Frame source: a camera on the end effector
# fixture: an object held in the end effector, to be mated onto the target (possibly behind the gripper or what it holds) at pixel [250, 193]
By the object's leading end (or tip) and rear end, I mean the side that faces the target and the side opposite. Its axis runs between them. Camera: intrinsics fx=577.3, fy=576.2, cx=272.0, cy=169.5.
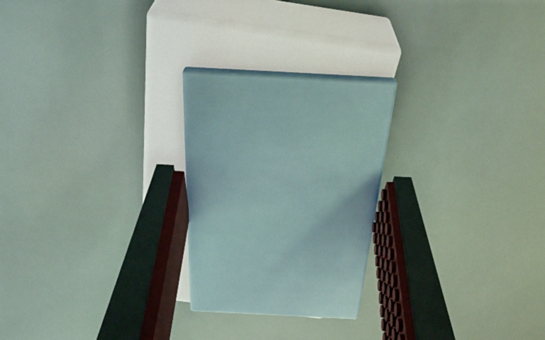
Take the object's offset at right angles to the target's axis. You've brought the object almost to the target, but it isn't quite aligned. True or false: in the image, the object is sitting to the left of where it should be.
False
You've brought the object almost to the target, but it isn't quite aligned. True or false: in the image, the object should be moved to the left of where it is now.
True
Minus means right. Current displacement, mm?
-9.4 mm
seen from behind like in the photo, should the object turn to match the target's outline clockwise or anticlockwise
clockwise
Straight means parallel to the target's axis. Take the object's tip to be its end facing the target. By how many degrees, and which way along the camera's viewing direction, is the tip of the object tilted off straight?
4.2° away from the camera
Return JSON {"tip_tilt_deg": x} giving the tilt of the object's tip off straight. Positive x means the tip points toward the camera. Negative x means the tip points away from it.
{"tip_tilt_deg": -4.2}
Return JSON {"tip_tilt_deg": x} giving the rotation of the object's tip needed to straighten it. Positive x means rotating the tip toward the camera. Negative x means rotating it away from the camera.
{"tip_tilt_deg": 4.2}
